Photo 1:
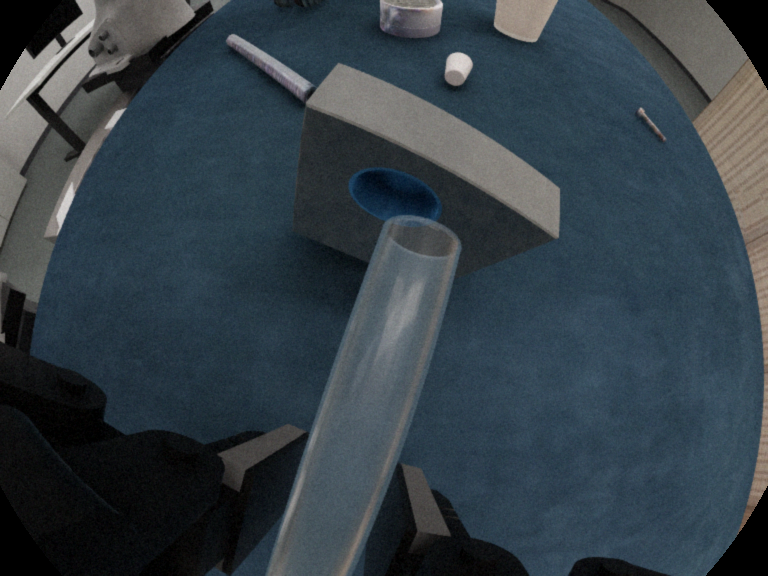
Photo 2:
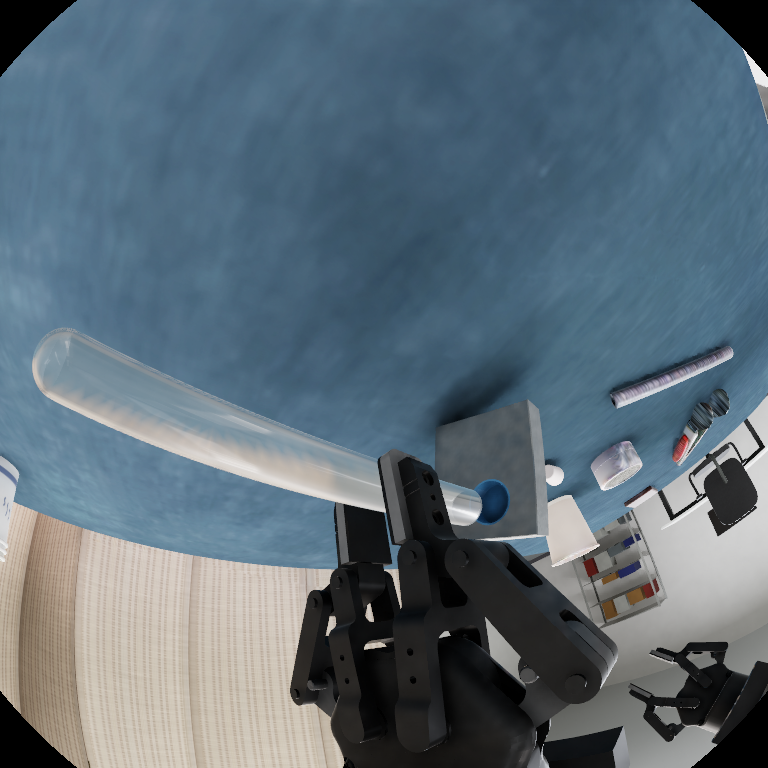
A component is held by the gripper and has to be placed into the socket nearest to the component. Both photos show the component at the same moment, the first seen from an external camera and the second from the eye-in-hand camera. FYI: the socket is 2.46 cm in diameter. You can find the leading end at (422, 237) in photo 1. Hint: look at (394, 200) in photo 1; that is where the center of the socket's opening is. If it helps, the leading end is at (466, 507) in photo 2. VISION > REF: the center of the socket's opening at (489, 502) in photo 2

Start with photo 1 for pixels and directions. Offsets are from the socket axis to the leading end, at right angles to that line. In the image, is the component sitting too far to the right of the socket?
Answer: Yes
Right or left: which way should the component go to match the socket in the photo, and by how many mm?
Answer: Left, 10.2 mm
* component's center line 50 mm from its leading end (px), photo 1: (359, 431)
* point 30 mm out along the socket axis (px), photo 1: (357, 302)
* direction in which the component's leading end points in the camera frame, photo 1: [0.31, -0.91, 0.28]
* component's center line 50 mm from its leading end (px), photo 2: (406, 493)
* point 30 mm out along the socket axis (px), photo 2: (459, 494)
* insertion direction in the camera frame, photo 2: [0.72, 0.39, 0.58]
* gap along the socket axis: 0.88 cm
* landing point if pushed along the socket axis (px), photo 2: (474, 509)
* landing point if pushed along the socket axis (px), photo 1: (430, 210)
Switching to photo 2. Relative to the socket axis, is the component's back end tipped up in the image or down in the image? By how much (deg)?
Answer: 0°
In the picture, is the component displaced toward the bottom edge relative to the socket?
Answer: Yes
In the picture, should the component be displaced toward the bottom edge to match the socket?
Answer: No
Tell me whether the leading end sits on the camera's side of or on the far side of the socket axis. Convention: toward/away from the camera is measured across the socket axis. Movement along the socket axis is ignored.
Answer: far side
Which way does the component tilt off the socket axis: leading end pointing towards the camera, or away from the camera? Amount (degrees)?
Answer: 0°
